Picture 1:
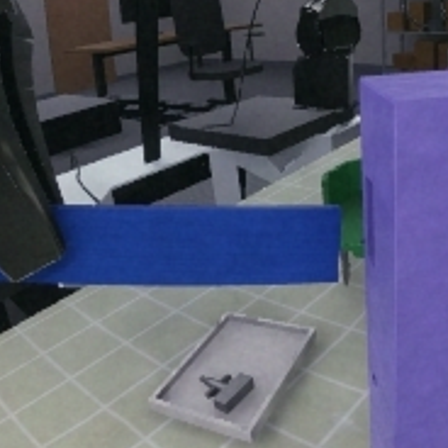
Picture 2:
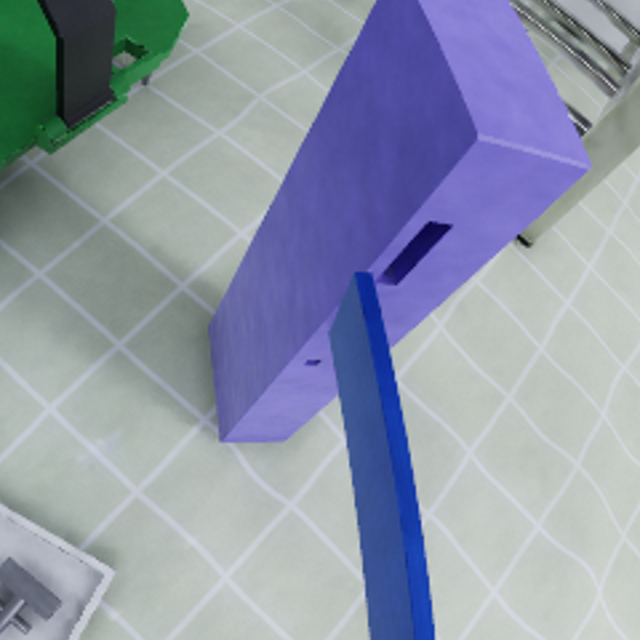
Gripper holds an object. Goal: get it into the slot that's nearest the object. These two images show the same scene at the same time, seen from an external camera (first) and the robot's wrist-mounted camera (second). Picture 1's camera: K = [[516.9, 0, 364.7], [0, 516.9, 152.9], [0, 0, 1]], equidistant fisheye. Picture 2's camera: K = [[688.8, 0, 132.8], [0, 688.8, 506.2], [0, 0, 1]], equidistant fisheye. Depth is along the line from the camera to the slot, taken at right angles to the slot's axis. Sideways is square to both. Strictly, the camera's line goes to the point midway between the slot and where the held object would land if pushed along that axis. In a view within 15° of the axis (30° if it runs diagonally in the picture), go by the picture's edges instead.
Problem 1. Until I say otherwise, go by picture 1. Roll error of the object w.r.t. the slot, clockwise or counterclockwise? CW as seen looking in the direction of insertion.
Counterclockwise
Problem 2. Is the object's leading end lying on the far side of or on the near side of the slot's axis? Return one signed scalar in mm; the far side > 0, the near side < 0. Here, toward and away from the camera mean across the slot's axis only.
15.6
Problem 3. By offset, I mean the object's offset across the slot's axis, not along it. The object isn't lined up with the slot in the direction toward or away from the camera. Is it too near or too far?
Too far
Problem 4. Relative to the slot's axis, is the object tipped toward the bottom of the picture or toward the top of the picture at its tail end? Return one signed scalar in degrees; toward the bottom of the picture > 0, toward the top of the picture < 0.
-7
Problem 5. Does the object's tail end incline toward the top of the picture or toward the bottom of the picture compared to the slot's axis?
Up
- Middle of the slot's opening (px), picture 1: (370, 223)
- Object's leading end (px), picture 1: (338, 244)
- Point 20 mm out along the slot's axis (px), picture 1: (299, 234)
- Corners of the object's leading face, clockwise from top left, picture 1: (339, 204), (342, 208), (338, 282), (336, 277)
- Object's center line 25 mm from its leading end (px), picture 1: (255, 246)
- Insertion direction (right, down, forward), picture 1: [0.96, -0.12, 0.26]
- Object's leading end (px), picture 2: (348, 304)
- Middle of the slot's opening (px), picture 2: (411, 255)
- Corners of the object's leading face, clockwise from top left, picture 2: (353, 270), (372, 271), (344, 333), (327, 333)
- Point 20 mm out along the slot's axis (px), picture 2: (431, 341)
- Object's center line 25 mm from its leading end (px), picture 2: (368, 407)
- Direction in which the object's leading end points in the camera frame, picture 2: [-0.03, -0.95, 0.31]
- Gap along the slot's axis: 6.7 mm
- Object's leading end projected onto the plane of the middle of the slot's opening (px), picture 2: (343, 277)
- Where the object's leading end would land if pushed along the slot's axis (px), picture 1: (360, 240)
